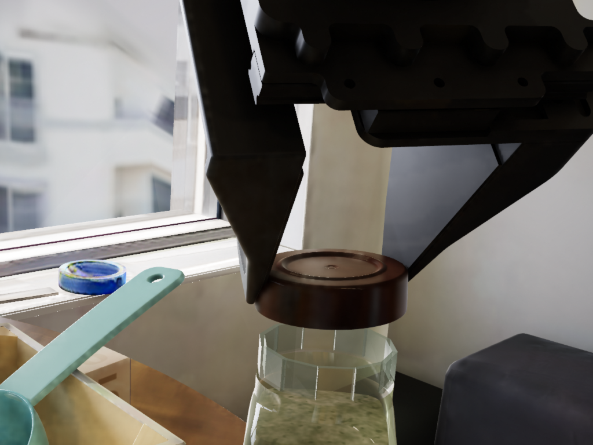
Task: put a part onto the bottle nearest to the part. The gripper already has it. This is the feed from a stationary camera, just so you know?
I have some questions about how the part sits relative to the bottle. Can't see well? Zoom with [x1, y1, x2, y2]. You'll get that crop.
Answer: [200, 205, 440, 445]
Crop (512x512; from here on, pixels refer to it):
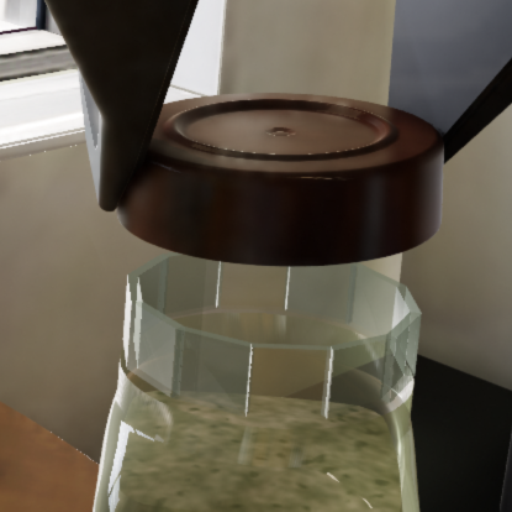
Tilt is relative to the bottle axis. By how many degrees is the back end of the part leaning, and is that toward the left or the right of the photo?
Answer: 4°, toward the left.
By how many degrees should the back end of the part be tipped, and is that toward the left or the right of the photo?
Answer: 4°, toward the right.
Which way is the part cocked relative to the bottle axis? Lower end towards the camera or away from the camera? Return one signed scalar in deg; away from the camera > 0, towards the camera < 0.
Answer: 0
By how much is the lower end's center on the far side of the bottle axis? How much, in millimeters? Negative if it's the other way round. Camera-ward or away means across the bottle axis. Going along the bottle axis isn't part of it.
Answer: +13.6
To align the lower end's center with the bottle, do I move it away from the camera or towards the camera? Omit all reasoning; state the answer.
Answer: Towards
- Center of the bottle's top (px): (272, 293)
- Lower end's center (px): (278, 213)
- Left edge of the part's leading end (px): (116, 208)
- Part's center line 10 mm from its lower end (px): (279, 143)
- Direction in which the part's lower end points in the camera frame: [-0.01, 0.98, 0.21]
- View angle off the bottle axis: 70°
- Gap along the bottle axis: 6.6 mm
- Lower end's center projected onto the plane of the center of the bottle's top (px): (274, 259)
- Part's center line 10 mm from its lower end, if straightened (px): (284, 144)
